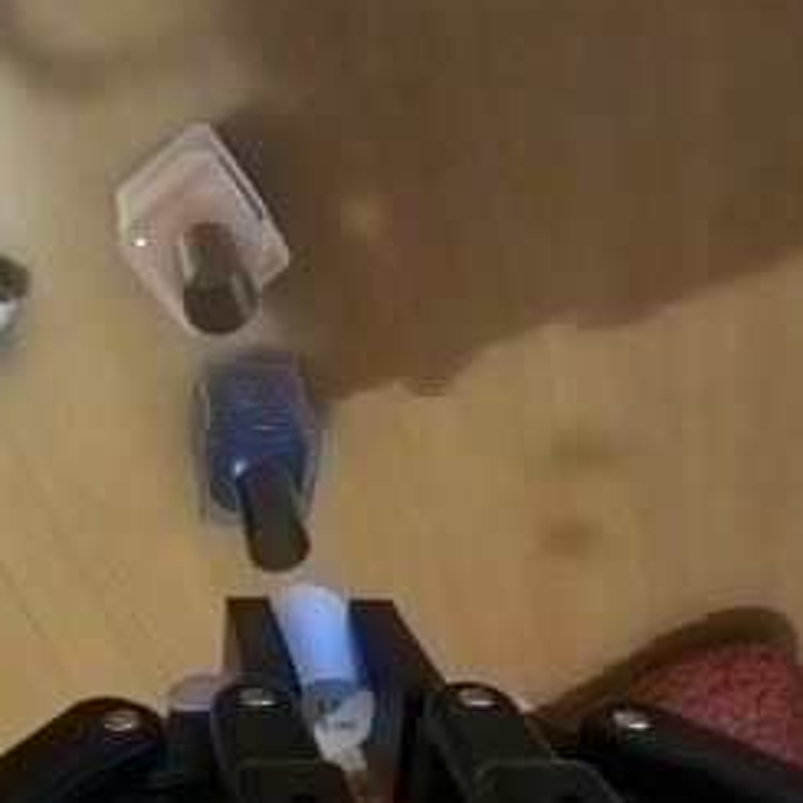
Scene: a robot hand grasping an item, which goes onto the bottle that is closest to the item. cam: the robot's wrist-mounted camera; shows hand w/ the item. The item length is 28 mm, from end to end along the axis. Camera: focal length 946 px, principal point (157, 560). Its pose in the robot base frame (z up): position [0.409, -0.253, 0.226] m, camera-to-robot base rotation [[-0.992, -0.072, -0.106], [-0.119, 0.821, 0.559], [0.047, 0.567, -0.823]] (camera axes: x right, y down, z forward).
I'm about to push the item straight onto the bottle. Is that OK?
No. Swing the item's rear end 5 degrees away from the camera, pivoting on its leading end. Shift the item 1.7 mm toward the camera. Then slide it straight on.
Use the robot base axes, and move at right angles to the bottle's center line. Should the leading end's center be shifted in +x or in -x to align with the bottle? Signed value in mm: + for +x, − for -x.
1.0
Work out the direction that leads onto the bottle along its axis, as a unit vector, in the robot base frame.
[0.00, 0.00, -1.00]
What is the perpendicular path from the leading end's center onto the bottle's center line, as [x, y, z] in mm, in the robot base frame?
[1.0, -1.4, 0.0]
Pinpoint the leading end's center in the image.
(302, 623)
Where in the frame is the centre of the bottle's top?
(279, 547)
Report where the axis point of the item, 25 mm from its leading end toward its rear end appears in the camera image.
(324, 708)
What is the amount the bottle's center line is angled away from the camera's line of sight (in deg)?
35 degrees
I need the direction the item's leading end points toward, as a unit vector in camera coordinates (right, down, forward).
[-0.01, -0.50, 0.87]
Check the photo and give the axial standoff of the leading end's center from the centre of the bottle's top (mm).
23.4 mm
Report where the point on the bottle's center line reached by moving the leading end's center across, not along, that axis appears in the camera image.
(298, 617)
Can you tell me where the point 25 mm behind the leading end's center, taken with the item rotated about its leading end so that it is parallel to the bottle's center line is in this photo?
(328, 717)
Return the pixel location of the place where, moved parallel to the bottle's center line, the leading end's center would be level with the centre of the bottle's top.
(282, 553)
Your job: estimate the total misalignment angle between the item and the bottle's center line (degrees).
5 degrees
